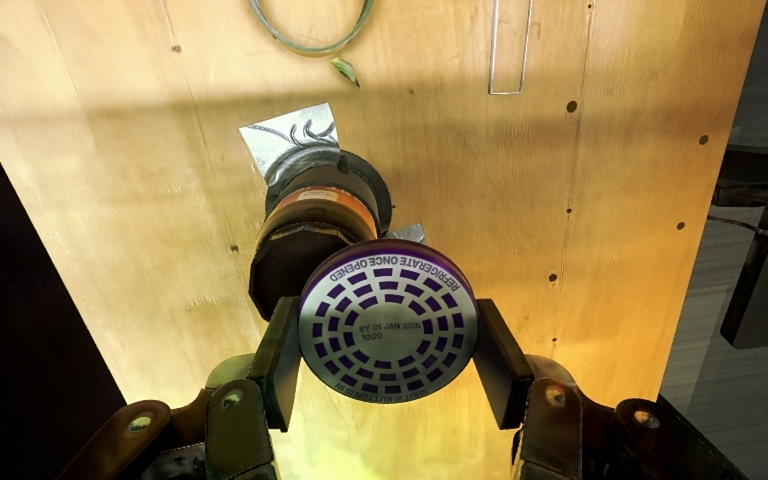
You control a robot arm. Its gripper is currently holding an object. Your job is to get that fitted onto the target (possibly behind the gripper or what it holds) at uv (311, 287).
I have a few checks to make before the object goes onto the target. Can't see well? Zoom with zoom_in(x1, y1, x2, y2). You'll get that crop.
zoom_in(170, 30, 620, 480)
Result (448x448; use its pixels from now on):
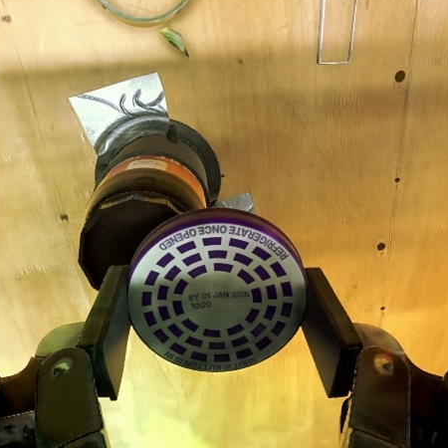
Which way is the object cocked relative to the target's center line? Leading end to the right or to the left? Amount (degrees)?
4.2° right
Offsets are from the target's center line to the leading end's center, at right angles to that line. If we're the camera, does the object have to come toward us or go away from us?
away from us
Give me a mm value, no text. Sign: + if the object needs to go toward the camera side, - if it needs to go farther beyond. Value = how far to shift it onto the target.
-9
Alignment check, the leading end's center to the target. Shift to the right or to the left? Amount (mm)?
32 mm left
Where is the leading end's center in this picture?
(216, 288)
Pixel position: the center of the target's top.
(141, 256)
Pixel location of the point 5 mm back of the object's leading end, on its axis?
(217, 297)
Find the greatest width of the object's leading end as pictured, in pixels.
177
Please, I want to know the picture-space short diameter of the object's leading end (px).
149
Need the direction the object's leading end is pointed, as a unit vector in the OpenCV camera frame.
[-0.02, -0.37, 0.93]
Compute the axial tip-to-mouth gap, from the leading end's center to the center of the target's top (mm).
40
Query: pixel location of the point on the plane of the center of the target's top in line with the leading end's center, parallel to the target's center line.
(208, 240)
